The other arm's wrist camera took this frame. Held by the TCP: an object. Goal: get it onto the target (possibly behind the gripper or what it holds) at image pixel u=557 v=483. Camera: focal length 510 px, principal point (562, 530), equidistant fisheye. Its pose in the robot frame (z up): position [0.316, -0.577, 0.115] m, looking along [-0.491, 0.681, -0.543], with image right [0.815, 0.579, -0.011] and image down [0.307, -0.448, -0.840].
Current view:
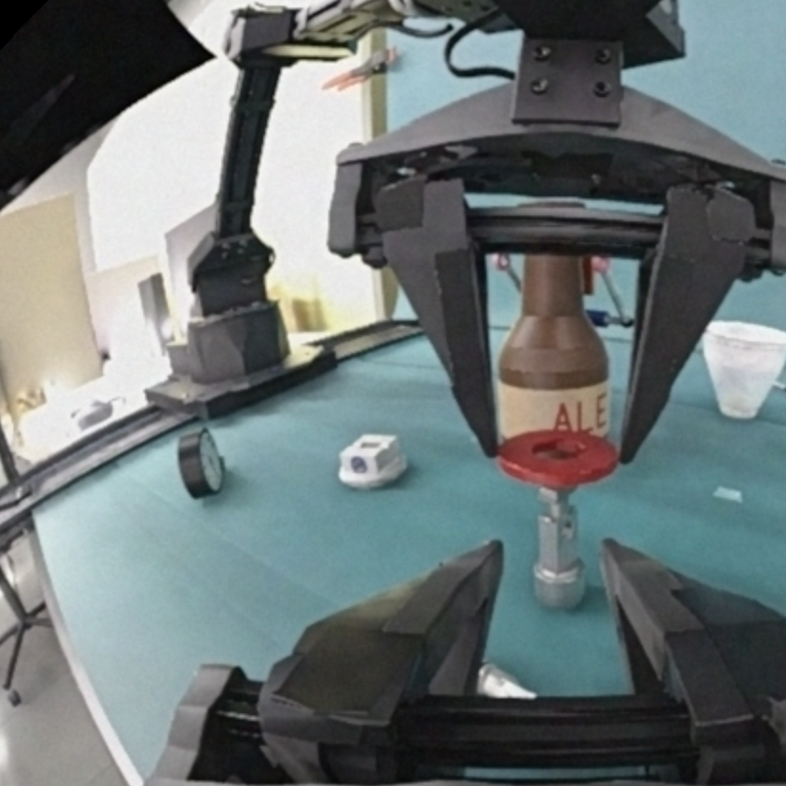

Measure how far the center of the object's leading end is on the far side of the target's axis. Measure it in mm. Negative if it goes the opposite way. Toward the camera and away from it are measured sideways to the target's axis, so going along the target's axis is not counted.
-5.9
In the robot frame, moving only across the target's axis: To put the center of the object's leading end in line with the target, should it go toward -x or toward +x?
-x
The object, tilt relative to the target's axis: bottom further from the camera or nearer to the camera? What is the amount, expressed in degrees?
nearer, 2 degrees
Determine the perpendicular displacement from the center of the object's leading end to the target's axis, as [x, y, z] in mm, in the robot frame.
[-3.5, 4.7, 0.0]
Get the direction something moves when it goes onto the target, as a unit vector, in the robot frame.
[0.00, 0.00, -1.00]
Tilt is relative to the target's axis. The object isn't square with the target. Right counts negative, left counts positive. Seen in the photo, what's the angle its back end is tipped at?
-2°
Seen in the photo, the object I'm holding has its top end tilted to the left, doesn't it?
No
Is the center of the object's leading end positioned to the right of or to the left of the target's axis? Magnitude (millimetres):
right, 0.1 mm
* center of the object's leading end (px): (557, 461)
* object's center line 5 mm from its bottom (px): (558, 448)
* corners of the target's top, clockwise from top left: (539, 487), (559, 474), (575, 479), (555, 493)
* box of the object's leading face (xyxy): [497, 440, 617, 487]
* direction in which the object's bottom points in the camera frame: [-0.02, 0.86, 0.51]
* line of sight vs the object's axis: 67 degrees
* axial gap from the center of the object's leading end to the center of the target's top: 12.3 mm
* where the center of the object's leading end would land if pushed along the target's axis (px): (558, 491)
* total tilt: 3 degrees
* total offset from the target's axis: 5.9 mm
